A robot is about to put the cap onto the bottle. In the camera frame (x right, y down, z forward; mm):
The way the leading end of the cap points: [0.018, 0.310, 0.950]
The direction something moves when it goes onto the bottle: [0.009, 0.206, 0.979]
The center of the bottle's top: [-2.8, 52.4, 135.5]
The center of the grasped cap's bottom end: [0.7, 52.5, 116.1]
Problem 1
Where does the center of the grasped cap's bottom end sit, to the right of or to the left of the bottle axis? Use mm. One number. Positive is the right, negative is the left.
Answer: +3.6
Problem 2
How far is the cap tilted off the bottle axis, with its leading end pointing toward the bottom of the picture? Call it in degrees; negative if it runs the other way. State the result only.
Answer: +6
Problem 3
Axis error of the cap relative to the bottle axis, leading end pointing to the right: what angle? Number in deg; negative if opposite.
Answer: +1
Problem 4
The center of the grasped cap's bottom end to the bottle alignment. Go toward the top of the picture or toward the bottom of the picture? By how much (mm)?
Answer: up, 4.1 mm
